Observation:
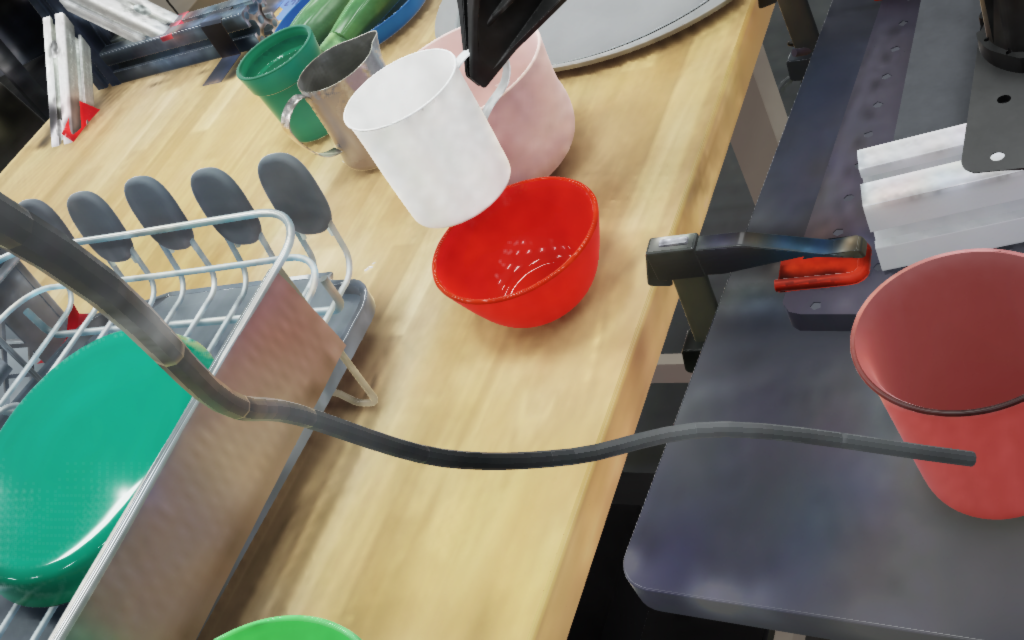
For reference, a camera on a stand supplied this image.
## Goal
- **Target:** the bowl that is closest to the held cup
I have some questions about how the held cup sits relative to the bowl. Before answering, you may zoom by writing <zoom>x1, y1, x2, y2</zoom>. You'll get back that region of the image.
<zoom>310, 0, 690, 380</zoom>
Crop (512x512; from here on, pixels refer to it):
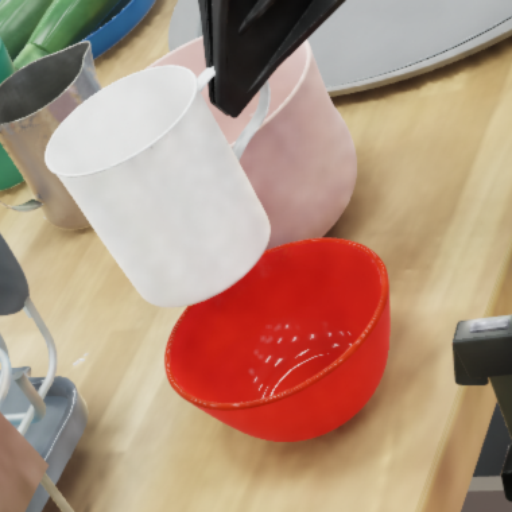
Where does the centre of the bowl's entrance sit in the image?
(274, 319)
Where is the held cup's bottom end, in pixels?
(206, 260)
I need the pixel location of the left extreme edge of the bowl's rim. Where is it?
(174, 378)
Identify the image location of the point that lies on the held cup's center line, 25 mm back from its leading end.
(180, 218)
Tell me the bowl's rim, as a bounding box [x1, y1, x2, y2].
[171, 240, 380, 403]
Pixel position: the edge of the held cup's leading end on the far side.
(188, 229)
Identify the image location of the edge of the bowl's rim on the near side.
(311, 379)
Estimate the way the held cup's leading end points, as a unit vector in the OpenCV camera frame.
[0.43, 0.67, 0.60]
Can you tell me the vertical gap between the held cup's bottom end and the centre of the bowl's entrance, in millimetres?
27
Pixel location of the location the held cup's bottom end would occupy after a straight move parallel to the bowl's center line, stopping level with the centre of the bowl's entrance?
(232, 303)
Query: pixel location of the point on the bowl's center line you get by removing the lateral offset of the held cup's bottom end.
(248, 274)
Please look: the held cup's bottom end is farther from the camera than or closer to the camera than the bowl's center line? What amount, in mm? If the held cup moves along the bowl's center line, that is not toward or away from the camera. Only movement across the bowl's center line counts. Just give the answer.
29 mm farther
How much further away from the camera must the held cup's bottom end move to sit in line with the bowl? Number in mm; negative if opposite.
-29
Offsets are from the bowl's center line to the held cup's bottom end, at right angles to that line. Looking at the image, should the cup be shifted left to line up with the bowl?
No
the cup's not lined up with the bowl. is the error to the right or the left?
to the left
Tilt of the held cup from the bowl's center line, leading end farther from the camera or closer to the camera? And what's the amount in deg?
1° closer
